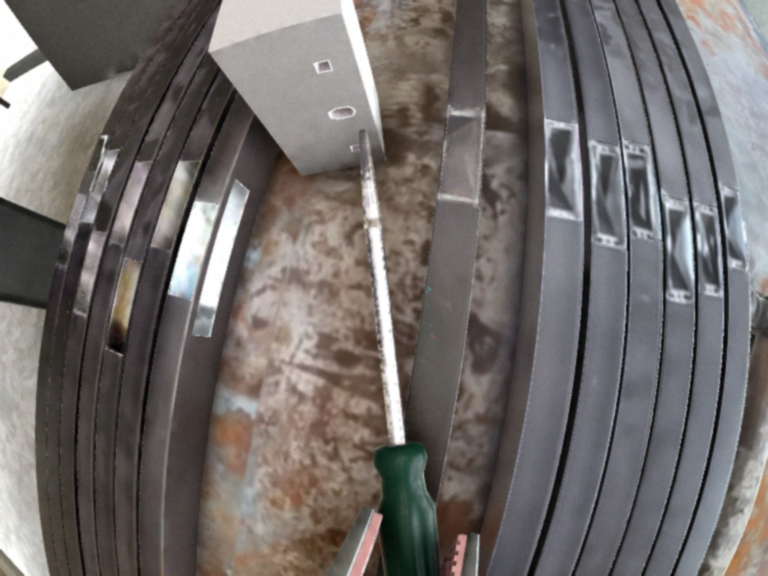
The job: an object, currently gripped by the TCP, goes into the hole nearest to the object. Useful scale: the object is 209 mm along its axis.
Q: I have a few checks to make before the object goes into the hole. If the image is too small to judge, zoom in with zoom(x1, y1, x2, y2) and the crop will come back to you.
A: zoom(300, 60, 420, 180)
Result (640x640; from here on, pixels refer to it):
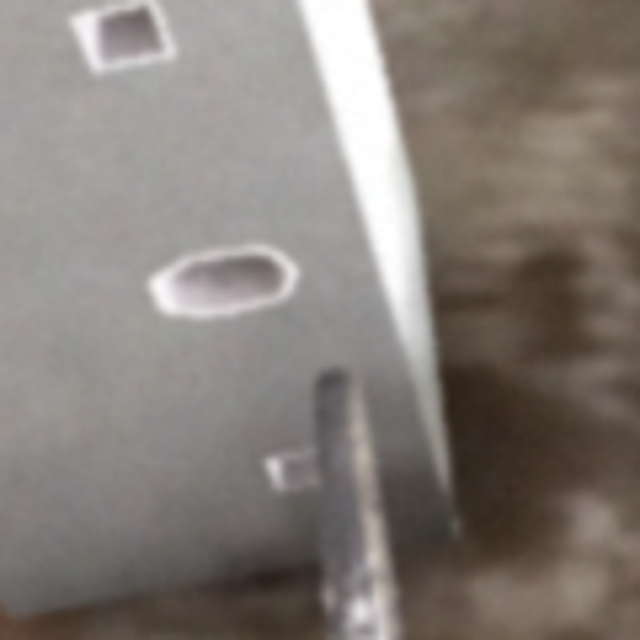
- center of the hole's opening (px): (225, 282)
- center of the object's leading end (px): (335, 371)
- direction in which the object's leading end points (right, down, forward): [-0.11, -0.97, 0.22]
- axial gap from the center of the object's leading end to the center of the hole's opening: 12.5 mm
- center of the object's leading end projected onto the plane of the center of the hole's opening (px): (324, 253)
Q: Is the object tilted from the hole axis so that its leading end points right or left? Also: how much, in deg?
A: 0.6° left
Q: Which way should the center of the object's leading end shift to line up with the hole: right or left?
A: left
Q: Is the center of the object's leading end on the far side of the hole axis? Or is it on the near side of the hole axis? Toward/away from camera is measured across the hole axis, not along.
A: near side
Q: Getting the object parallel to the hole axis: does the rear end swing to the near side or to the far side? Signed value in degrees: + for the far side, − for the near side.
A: +1.7
